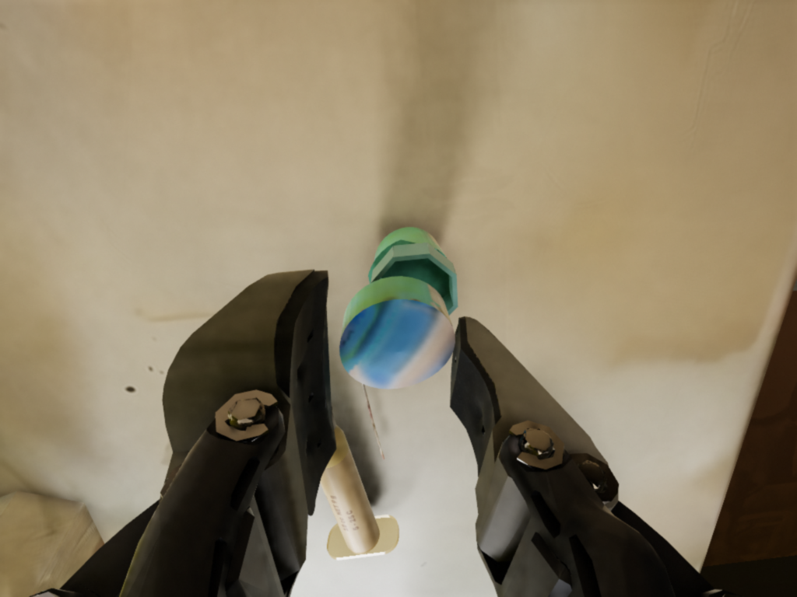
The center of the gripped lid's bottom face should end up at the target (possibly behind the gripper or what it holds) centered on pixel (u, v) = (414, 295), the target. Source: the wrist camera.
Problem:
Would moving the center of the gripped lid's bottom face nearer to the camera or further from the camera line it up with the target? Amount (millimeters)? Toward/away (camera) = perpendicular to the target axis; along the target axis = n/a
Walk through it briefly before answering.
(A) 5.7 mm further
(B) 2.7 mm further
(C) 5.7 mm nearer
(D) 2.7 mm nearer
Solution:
Leading end at (394, 322), target at (414, 295)
Gap along the axis ≈ 6.1 mm
Pushed straight on, it lands at (394, 312)
Its miss has a component of 16.0 px further from the camera
Scale that way ≈ 2.83 px/mm
Offset = 16.0 / 2.83 = 5.7 mm
=> C

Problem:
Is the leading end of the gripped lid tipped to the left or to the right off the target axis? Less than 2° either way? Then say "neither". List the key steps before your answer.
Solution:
Leading end at (394, 322)
10 mm back along its center line: (394, 342)
If it were straight, that would be at (394, 340)
The difference has a component of 0.2 px to the right
At about 3.58 px/mm, that's 0.2 / 3.58 = 0.1 mm
Its tail end leans asin(0.1 / 10) = 1° that way, so its leading end points to the left
=> neither

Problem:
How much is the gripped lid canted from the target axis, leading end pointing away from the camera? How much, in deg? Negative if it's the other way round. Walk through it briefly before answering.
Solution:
Leading end at (394, 322)
10 mm back along its center line: (394, 342)
If it were straight, that would be at (394, 340)
The difference has a component of 2.1 px further from the camera
At about 3.01 px/mm, that's 2.1 / 3.01 = 0.7 mm
Its tail end leans asin(0.7 / 10) = 4° that way, so its leading end points nearer to the camera
=> -4
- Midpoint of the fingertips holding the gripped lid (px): (395, 323)
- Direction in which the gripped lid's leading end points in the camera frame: [-0.01, -0.52, 0.86]
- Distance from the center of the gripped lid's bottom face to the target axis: 8.6 mm
